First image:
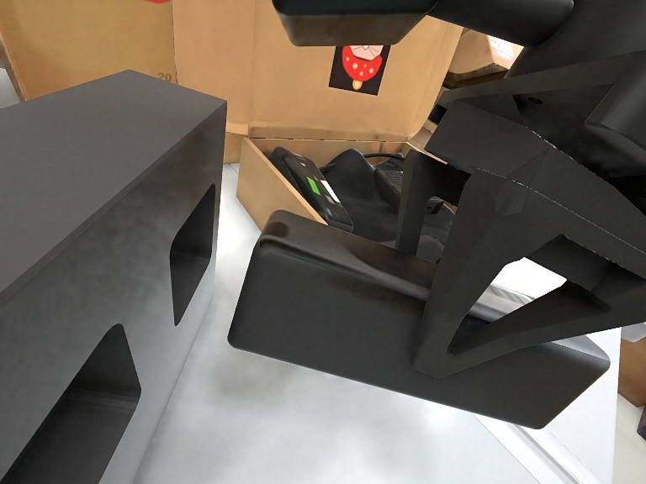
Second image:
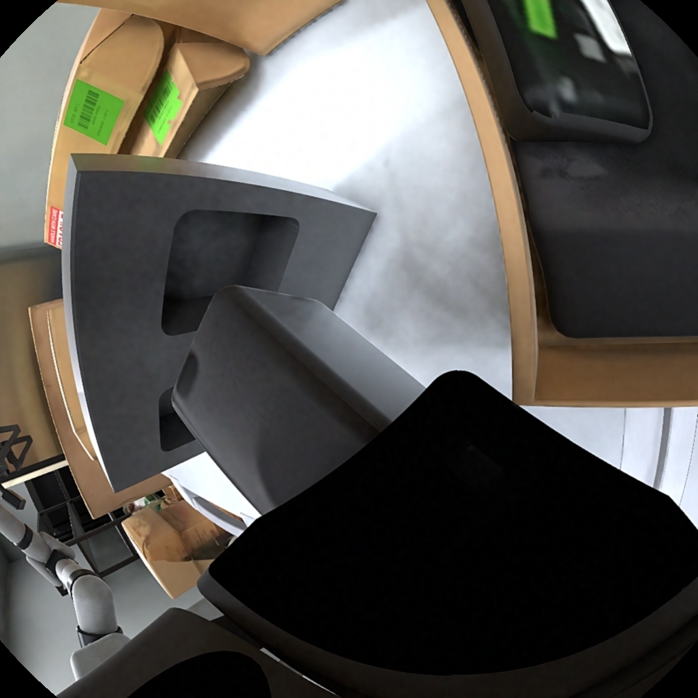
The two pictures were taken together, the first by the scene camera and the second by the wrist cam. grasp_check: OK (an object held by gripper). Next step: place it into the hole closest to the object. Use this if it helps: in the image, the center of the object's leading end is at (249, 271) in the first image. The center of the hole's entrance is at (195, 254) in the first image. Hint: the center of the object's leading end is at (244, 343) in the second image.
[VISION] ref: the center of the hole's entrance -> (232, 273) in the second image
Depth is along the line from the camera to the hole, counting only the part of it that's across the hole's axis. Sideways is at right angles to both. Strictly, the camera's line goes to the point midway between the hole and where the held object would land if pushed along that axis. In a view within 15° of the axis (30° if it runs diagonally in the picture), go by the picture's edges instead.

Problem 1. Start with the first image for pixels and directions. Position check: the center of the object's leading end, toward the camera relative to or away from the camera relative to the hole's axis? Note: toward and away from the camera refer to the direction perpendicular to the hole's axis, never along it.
Toward

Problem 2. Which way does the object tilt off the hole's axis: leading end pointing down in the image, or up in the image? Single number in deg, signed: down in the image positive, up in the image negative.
-4

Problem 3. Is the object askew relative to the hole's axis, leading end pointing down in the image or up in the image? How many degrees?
4 deg up

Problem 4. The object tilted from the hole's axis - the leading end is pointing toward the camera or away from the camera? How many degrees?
1 deg toward

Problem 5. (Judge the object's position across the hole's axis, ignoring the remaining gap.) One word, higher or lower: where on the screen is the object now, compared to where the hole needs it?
lower

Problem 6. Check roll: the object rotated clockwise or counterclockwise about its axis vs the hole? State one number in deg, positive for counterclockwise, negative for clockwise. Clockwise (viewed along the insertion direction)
-15
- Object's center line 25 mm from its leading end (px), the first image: (304, 288)
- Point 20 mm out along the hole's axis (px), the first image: (238, 264)
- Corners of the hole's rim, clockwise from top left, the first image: (216, 178), (211, 259), (175, 331), (168, 245)
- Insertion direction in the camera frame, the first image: [-0.96, -0.25, -0.15]
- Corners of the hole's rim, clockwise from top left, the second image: (178, 208), (303, 219), (270, 315), (160, 339)
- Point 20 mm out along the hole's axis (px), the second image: (262, 299)
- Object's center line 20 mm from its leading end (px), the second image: (283, 383)
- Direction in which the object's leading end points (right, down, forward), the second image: [-0.74, -0.61, 0.30]
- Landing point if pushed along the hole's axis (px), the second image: (205, 302)
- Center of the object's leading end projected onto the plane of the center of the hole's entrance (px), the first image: (185, 256)
